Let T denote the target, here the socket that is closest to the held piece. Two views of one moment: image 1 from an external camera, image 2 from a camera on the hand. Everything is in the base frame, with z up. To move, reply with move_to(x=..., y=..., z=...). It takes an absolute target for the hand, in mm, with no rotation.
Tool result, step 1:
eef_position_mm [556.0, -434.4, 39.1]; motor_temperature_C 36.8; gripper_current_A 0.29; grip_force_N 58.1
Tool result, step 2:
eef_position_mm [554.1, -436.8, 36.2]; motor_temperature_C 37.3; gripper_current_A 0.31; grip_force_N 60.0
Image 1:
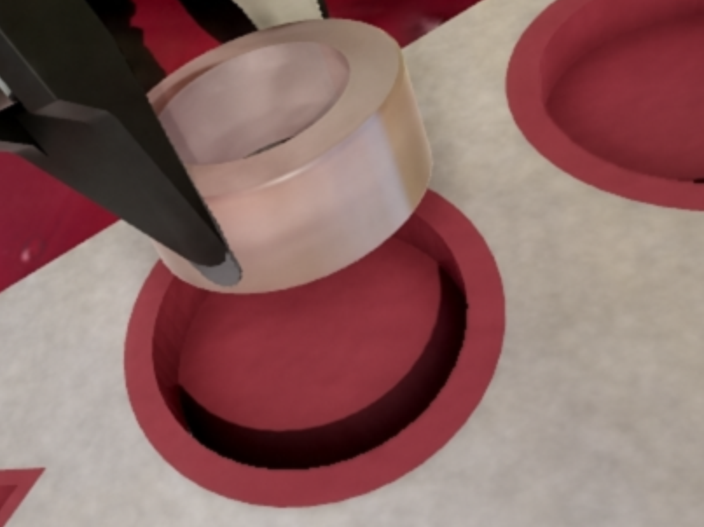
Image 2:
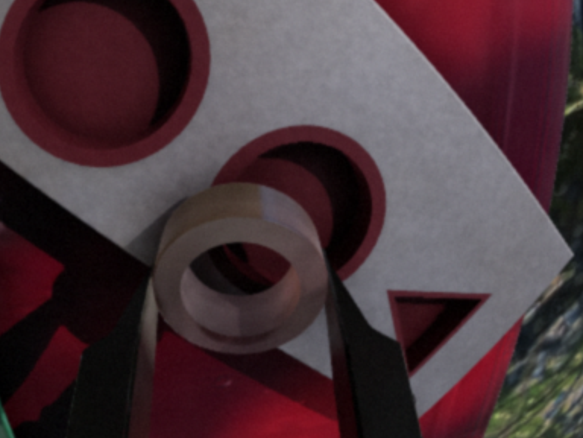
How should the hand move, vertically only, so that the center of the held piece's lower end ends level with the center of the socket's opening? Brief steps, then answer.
Now at [554.1, -436.8, 36.2]
Move by [0.0, 0.0, -4.7]
x: 554.1 + 0.0 = 554.1
y: -436.8 + 0.0 = -436.8
z: 36.2 - 4.7 = 31.5
Answer: move_to(x=554.1, y=-436.8, z=31.5)
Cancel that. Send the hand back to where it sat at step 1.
move_to(x=556.0, y=-434.4, z=39.1)
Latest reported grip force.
60.0 N
